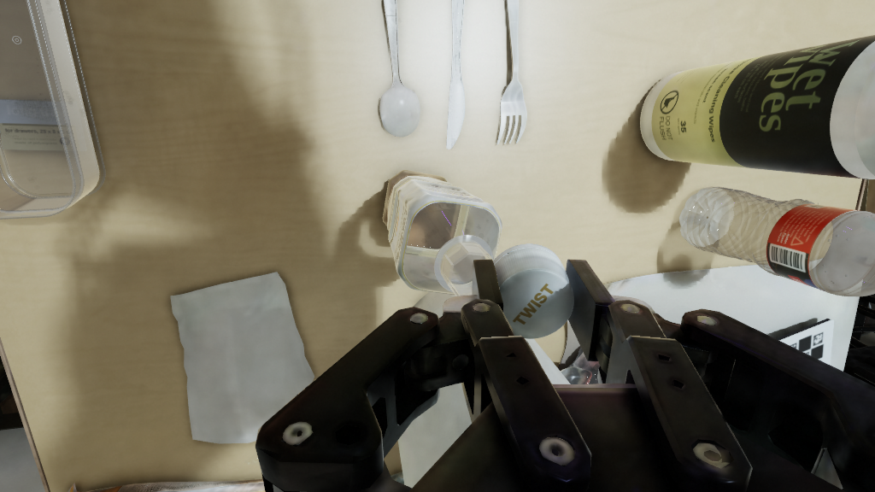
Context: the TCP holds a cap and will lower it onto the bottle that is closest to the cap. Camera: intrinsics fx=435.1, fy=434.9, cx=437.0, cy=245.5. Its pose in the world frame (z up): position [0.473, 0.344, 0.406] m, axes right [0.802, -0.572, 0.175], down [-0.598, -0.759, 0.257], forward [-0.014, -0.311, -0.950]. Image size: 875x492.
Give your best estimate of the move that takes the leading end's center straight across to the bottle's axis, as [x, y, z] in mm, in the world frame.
[-15.6, -1.2, 0.0]
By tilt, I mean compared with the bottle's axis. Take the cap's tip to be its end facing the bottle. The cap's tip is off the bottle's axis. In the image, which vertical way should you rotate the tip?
Down
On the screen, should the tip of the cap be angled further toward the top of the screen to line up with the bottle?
No
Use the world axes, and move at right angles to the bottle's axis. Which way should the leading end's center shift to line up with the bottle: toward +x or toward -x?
-x
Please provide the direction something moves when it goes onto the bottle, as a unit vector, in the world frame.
[0.00, 0.00, -1.00]
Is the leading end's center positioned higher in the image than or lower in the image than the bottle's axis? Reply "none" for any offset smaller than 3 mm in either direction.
Higher
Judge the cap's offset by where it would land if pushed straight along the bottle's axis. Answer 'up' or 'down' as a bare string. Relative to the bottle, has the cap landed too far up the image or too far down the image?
up
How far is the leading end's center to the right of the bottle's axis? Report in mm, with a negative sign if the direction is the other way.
12
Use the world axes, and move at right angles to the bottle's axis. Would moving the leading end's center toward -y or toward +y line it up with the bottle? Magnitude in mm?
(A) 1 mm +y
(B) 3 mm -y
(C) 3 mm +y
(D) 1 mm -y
D
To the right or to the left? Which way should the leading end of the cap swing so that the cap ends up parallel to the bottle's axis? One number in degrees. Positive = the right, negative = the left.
-11
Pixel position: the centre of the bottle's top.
(474, 277)
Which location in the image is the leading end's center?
(524, 279)
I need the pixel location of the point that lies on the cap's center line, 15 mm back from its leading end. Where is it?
(531, 296)
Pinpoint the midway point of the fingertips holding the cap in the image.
(526, 282)
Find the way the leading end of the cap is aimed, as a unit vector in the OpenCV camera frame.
[0.02, -0.36, 0.93]
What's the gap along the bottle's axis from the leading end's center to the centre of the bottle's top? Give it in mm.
34 mm
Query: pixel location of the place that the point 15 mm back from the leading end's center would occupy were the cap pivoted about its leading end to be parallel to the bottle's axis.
(539, 292)
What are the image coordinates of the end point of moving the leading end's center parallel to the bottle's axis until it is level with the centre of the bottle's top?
(498, 256)
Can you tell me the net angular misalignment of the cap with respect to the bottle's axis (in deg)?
13°
